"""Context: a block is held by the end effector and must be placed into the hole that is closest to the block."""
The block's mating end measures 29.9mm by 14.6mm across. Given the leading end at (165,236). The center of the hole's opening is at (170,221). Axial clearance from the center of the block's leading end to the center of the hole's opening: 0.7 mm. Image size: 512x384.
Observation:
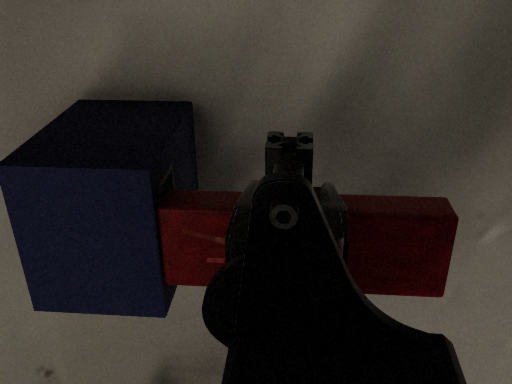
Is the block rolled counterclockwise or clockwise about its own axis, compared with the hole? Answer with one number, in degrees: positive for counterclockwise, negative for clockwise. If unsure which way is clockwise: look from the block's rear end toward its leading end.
-3
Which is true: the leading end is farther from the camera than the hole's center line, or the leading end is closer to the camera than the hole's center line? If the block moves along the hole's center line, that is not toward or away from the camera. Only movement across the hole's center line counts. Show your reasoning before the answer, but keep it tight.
Leading end at (165,236), hole at (170,221)
Gap along the axis ≈ 0.7 mm
Pushed straight in, it lands at (163,236)
Its miss has a component of 5.7 px closer to the camera
Scale that way ≈ 0.73 px/mm
Offset = 5.7 / 0.73 = 7.8 mm
Final answer: closer
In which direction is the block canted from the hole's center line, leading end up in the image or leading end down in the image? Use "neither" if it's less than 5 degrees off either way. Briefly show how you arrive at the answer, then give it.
Leading end at (165,236)
50 mm back along its center line: (315,244)
If it were straight, that would be at (316,242)
The difference has a component of 2.1 px down in the image
At about 3.07 px/mm, that's 2.1 / 3.07 = 0.7 mm
Its rear end leans asin(0.7 / 50) = 1° that way, so its leading end points up in the image
Final answer: neither
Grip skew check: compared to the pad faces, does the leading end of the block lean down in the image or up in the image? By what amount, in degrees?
1 degree up
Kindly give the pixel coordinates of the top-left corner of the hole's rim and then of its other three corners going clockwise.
(171,168), (179,247), (168,275), (159,192)
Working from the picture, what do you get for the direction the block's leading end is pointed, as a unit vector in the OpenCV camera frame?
[-1.00, -0.05, 0.08]
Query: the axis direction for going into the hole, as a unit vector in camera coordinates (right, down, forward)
[-1.00, -0.03, 0.08]
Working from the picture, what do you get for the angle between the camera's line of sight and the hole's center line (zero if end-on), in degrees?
76
